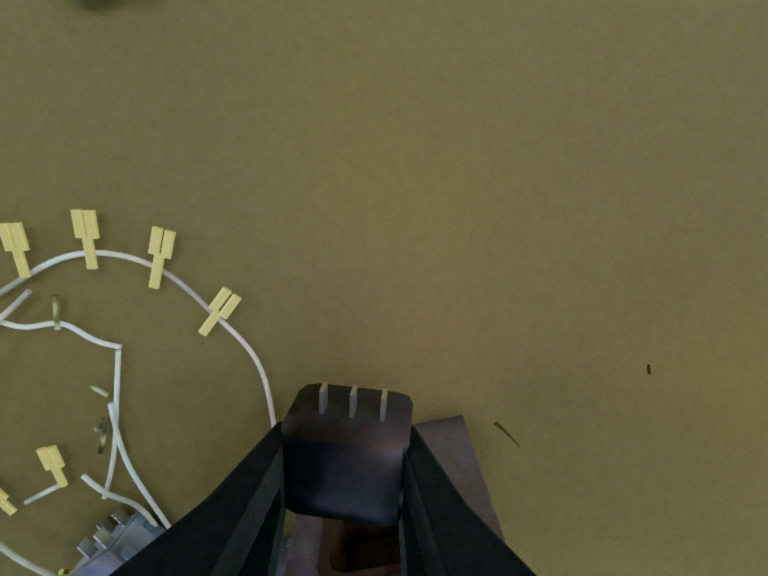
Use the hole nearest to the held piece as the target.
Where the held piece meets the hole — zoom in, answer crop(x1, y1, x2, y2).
crop(230, 266, 540, 576)
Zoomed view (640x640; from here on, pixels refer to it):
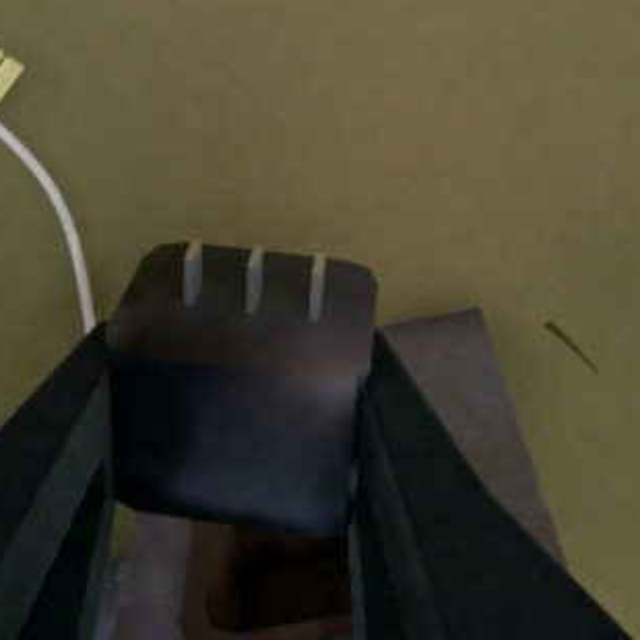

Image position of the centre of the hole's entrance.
(316,542)

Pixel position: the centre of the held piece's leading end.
(244,449)

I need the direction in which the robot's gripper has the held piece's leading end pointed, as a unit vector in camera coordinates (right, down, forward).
[-0.05, 0.93, 0.35]

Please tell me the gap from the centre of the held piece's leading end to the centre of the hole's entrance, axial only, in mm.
27.3 mm

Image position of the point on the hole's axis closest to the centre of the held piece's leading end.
(274,383)

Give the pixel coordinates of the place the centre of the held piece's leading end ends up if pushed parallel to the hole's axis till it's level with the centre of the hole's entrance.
(292,618)

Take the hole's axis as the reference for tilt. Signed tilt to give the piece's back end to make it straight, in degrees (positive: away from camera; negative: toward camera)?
+7°

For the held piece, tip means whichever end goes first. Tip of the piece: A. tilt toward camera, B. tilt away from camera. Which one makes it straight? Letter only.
A

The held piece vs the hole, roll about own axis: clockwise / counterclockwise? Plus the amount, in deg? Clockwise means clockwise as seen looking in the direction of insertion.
Clockwise, 8 deg

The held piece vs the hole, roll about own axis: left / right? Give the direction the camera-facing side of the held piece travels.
Left

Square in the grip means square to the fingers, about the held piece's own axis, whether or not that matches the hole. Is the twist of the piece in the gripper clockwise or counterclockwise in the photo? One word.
clockwise

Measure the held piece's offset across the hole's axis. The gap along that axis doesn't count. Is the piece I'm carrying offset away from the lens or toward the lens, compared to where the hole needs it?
It's offset toward the lens.

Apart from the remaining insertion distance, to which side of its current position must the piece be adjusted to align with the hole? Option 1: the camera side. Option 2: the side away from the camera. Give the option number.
2

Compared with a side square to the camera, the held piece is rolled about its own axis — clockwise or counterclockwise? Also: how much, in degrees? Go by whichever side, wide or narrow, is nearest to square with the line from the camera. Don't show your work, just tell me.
Clockwise, 10 deg

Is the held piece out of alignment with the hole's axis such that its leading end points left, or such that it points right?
Left

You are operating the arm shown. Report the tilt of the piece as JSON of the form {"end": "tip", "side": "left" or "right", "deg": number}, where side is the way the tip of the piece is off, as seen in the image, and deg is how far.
{"end": "tip", "side": "left", "deg": 13}

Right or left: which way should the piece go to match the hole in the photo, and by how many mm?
Right, 5.7 mm

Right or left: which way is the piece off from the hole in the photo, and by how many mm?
Left, 5.7 mm
